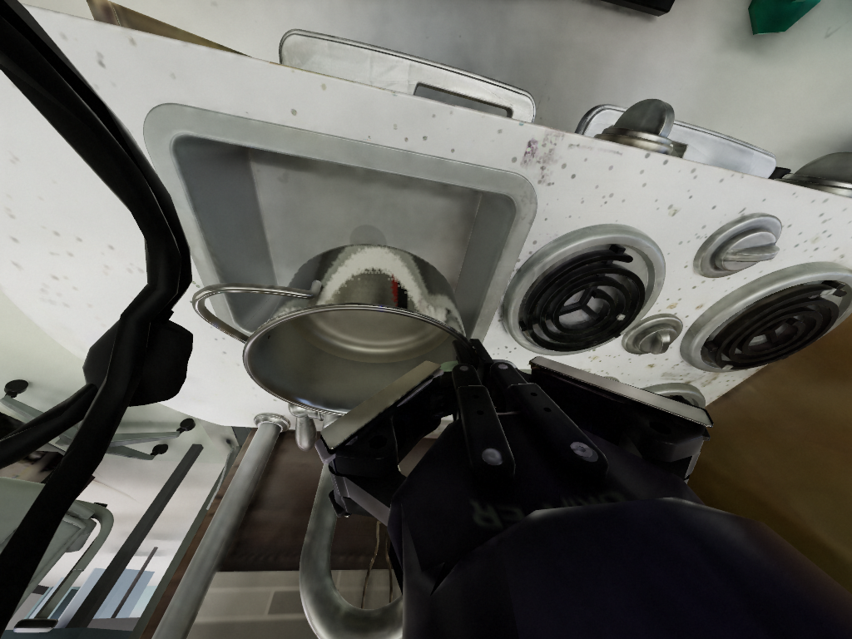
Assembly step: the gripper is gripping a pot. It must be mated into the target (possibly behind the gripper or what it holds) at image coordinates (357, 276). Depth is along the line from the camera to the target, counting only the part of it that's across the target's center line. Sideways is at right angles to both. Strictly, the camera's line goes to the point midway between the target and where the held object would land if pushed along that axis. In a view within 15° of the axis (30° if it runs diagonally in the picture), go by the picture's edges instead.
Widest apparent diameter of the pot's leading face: 143 px
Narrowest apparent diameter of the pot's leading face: 97 px

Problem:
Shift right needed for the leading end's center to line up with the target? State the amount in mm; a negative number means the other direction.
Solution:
-20.1
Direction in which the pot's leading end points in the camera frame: [-0.05, -0.76, 0.64]
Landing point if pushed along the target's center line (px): [381, 284]
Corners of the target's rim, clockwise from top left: [162, 129], [523, 197], [464, 355], [237, 332]
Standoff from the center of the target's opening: 31.2 mm
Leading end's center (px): [376, 305]
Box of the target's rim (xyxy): [162, 129, 523, 355]

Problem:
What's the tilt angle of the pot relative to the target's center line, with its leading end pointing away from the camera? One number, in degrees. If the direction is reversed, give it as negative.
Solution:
-11

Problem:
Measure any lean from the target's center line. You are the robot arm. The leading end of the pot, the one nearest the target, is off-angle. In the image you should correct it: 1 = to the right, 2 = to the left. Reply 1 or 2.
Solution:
1
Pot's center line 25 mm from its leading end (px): [374, 331]
